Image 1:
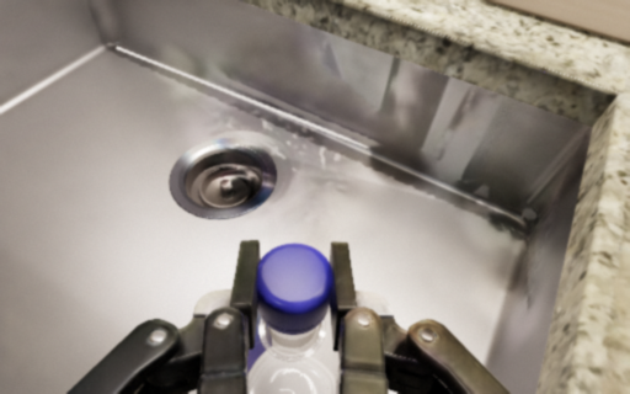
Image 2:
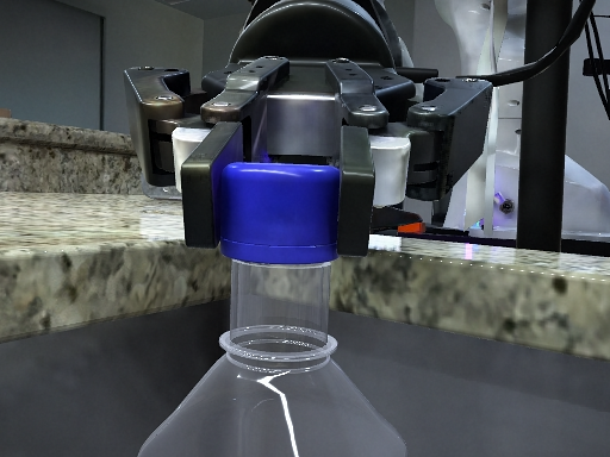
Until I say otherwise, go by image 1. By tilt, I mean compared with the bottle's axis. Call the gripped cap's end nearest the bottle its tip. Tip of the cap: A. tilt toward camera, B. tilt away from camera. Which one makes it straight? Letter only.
B
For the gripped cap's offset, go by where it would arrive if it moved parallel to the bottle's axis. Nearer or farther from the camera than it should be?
farther
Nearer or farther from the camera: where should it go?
nearer
